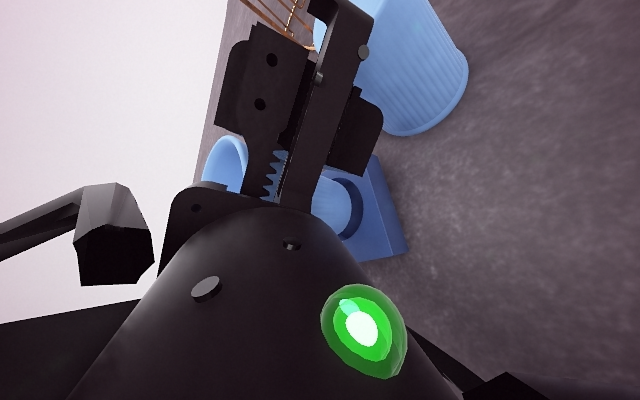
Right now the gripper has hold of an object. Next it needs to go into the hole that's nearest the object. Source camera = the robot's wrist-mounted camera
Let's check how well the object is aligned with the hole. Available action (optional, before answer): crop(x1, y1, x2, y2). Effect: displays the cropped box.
crop(260, 150, 390, 280)
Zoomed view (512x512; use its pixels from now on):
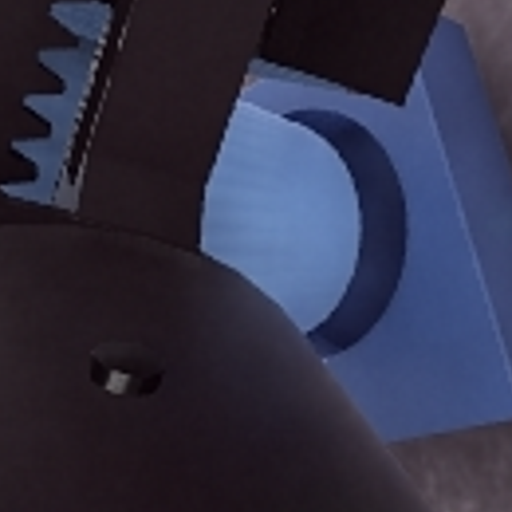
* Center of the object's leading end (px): (273, 231)
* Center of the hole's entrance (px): (298, 232)
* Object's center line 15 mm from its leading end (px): (231, 228)
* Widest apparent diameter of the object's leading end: 217 px
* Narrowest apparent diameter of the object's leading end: 162 px
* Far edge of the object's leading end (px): (200, 225)
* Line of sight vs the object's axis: 42°
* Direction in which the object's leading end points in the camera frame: [0.70, 0.08, 0.71]
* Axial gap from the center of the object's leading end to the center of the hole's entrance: 4.1 mm
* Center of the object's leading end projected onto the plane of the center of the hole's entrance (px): (284, 231)
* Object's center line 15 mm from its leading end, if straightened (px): (231, 227)

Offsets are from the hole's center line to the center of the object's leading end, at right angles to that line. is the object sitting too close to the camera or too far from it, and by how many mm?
too far from the camera, 4.9 mm

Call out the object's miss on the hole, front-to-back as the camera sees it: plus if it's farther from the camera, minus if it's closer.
+4.9 mm

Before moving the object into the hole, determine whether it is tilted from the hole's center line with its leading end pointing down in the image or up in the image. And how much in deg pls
0°

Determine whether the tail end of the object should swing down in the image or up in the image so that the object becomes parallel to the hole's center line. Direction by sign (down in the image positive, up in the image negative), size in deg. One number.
0

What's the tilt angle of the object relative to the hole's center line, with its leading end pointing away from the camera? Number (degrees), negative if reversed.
0
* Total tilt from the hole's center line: 1°
